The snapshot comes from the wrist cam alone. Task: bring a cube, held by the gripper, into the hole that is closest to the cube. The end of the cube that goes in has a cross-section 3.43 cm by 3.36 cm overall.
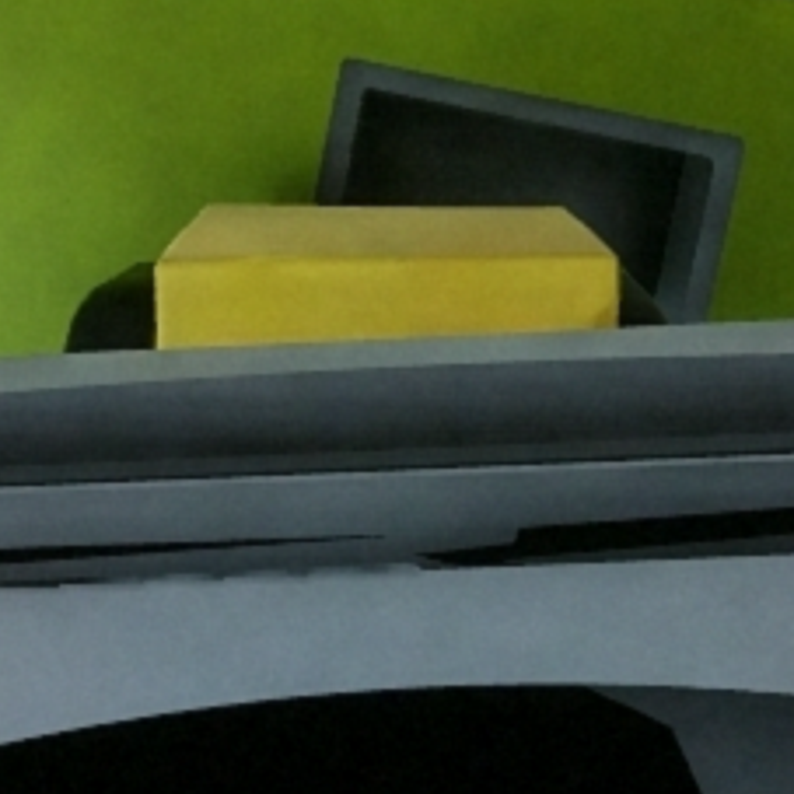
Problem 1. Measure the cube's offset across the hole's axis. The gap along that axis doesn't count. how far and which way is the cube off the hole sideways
11.2 mm left

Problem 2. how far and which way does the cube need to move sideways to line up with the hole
11.2 mm right

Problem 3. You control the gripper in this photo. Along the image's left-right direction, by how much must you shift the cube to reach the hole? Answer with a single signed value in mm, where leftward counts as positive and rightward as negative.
-11.2 mm

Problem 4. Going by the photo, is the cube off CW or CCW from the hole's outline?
It's off 11° CCW.

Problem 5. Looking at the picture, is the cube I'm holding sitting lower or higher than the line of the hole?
lower

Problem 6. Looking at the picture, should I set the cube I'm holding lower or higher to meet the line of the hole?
higher
